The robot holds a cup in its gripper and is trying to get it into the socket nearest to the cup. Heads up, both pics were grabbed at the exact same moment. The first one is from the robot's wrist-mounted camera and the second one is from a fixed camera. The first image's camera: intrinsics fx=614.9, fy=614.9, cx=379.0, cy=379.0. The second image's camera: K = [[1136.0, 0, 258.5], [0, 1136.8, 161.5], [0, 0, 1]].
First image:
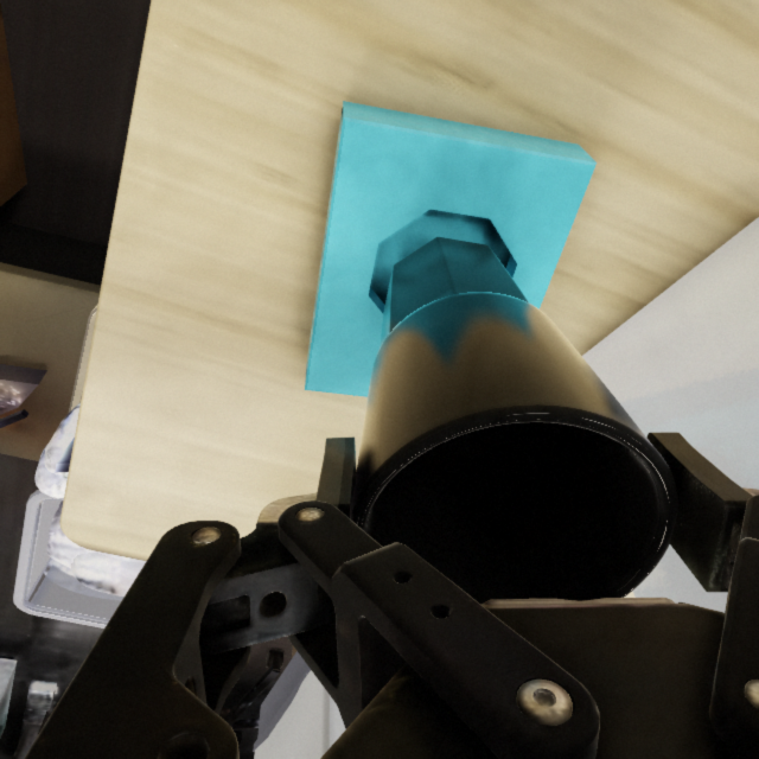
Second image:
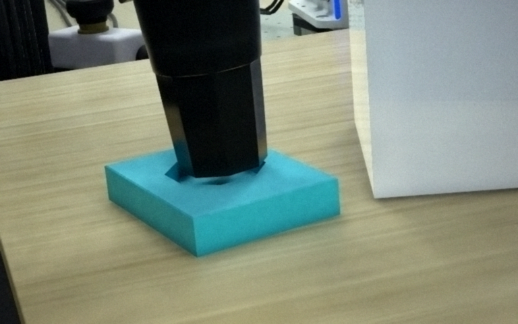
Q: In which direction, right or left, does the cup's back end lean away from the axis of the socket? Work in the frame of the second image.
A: left

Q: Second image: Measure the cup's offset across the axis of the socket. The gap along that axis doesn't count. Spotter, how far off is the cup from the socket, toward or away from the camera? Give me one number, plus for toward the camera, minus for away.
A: +3.6 mm

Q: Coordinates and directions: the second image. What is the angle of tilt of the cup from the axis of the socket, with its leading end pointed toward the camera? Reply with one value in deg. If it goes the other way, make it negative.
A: +2

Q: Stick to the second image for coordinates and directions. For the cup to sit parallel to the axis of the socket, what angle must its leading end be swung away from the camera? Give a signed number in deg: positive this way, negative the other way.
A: +2

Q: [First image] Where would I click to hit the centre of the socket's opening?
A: (442, 280)

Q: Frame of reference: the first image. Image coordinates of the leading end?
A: (447, 297)

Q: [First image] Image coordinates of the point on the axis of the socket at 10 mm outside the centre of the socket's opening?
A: (445, 292)

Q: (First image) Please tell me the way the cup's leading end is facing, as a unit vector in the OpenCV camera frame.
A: [-0.02, -0.55, 0.83]

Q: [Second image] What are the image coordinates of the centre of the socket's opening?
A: (215, 168)

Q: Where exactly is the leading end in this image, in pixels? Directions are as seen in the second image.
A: (224, 164)

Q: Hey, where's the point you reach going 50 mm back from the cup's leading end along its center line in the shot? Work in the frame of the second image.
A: (211, 84)

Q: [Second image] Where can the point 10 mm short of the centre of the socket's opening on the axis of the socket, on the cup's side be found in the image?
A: (213, 152)

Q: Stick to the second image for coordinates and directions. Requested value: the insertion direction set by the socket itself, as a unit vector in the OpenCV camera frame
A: [0.08, 0.95, 0.32]

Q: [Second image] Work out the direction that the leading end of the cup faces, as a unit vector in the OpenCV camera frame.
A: [0.15, 0.95, 0.28]

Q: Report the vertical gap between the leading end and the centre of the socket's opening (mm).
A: 3.3 mm

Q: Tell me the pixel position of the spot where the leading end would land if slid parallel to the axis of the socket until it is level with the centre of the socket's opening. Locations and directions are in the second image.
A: (224, 169)

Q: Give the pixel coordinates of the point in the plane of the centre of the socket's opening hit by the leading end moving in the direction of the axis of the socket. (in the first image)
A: (446, 293)

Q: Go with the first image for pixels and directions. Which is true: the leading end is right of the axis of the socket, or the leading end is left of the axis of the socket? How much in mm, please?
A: right, 0.3 mm
